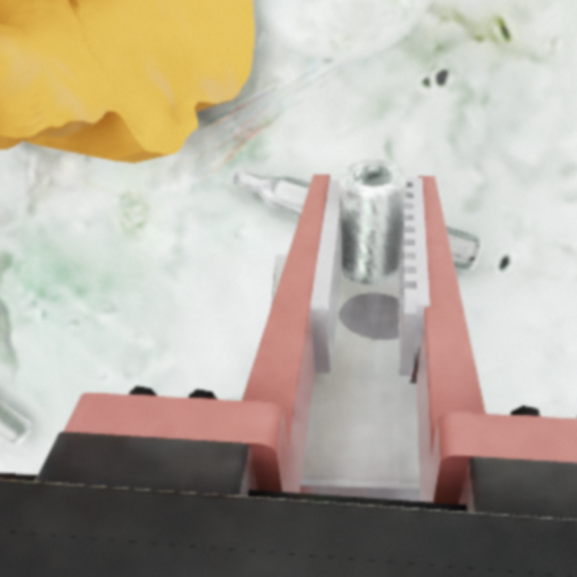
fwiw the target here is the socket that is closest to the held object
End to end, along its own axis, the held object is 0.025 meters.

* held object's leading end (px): (370,267)
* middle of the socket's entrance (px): (377,316)
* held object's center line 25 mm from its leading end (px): (372,176)
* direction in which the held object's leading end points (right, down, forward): [0.04, 0.71, 0.70]
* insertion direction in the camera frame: [-0.06, 0.79, 0.61]
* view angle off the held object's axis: 48 degrees
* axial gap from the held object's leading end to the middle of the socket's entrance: 12 mm
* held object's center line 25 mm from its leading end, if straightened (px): (384,169)
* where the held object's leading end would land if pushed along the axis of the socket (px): (365,308)
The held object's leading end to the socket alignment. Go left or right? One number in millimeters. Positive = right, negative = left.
3
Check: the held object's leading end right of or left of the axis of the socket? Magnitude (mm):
left, 3 mm
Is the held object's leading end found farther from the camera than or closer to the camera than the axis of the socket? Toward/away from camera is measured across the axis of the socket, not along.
farther
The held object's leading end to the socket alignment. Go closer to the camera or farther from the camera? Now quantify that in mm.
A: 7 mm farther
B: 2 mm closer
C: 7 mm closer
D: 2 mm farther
B
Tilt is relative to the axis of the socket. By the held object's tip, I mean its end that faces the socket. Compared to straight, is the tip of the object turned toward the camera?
No
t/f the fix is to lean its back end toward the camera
false
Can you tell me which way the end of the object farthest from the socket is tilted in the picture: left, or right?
Left
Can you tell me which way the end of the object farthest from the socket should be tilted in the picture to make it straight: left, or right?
Right
